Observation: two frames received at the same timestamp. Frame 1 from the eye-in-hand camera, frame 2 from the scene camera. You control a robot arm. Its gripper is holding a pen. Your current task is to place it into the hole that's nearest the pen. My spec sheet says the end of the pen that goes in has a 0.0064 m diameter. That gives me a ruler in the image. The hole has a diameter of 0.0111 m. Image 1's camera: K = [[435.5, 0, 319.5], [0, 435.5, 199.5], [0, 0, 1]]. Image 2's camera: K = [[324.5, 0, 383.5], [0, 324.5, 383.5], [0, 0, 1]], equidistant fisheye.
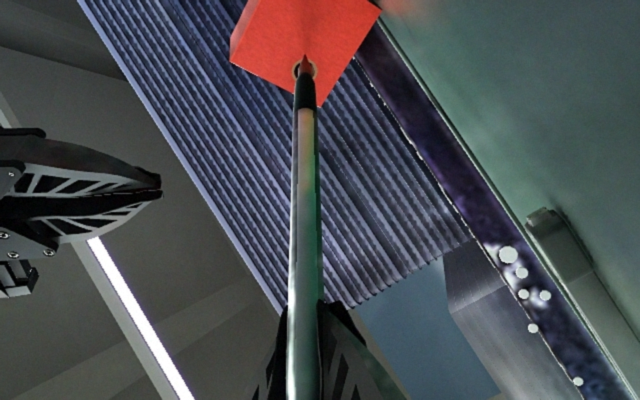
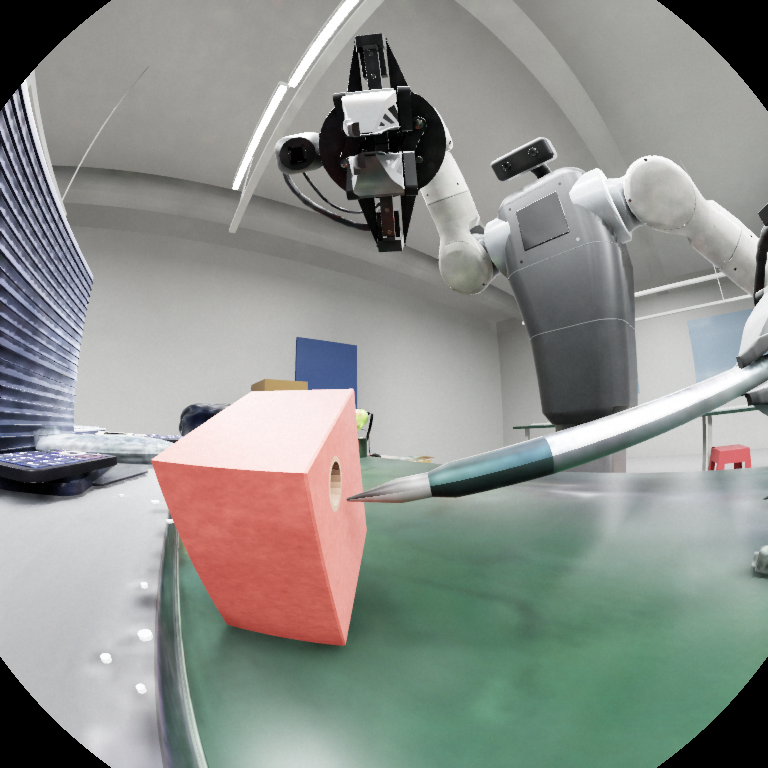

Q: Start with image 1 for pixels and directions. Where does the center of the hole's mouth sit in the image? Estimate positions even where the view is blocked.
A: (304, 71)

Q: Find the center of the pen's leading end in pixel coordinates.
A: (305, 55)

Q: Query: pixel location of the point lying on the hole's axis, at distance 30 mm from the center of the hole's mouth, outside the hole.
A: (312, 95)

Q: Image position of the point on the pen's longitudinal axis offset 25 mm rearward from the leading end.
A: (305, 81)

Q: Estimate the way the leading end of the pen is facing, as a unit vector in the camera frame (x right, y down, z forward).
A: [-0.03, -0.73, 0.68]

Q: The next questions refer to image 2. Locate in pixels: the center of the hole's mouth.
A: (335, 483)

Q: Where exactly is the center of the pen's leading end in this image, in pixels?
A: (347, 499)

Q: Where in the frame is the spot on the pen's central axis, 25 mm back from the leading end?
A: (439, 482)

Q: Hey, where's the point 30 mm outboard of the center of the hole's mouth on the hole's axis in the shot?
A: (459, 482)

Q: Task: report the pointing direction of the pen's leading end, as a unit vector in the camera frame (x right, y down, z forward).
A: [-0.97, 0.22, 0.11]

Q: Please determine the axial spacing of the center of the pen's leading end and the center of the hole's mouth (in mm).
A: 1

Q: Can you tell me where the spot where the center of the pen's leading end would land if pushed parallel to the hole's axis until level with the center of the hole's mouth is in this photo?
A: (342, 499)

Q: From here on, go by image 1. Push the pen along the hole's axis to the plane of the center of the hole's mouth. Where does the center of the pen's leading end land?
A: (304, 54)

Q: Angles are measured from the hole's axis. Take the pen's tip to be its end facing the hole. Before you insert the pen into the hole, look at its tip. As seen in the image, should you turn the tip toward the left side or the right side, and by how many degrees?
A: The left side, 9.1 degrees

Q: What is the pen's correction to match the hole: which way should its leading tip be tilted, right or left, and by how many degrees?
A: Left, 9.1 degrees

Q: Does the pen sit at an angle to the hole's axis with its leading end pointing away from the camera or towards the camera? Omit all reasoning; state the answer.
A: towards

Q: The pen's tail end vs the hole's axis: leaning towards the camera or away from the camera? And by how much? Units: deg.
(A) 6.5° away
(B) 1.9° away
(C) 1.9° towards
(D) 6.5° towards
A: A

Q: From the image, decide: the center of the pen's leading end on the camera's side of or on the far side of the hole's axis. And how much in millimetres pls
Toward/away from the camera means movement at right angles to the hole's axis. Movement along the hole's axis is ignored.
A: 9 mm to the camera's side

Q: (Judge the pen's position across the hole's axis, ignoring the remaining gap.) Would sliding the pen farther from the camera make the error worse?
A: No

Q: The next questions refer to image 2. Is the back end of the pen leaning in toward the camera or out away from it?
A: toward

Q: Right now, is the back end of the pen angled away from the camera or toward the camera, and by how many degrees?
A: Toward the camera, 5.3 degrees

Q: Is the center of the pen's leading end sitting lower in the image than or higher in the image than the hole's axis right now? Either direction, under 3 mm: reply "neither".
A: lower

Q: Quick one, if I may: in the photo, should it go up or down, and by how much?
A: Up, 4 mm
